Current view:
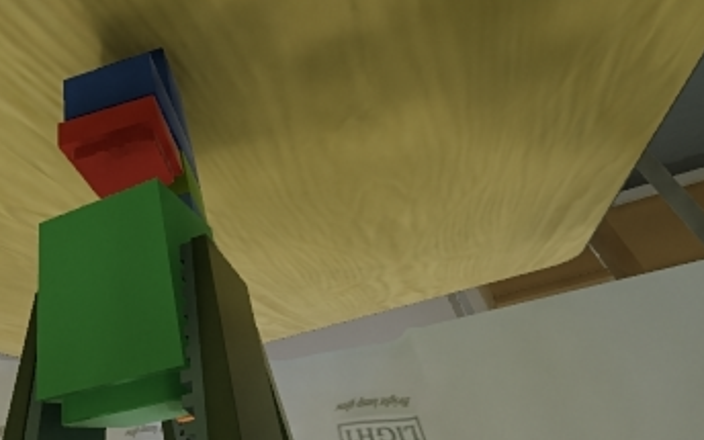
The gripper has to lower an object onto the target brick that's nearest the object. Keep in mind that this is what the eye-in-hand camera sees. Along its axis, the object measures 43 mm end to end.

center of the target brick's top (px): (125, 173)
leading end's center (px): (130, 225)
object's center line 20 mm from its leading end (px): (138, 303)
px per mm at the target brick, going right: 3.1
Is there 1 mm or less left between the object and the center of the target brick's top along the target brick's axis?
no
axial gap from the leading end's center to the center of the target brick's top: 29.5 mm
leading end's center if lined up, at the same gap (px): (134, 257)
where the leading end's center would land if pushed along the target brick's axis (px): (122, 136)
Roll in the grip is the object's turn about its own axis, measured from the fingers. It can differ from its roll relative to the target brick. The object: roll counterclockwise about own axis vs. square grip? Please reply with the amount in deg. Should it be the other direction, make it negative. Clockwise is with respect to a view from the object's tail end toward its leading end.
0
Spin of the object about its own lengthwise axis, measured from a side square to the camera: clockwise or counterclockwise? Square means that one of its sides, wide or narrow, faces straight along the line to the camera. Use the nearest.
counterclockwise
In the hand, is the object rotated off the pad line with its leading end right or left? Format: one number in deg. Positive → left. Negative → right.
0
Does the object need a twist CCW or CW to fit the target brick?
It needs an 11° twist CW.
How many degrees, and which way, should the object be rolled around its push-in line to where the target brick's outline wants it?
11° clockwise.
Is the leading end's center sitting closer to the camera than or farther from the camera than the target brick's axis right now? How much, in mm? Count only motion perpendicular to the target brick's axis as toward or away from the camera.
18.6 mm closer
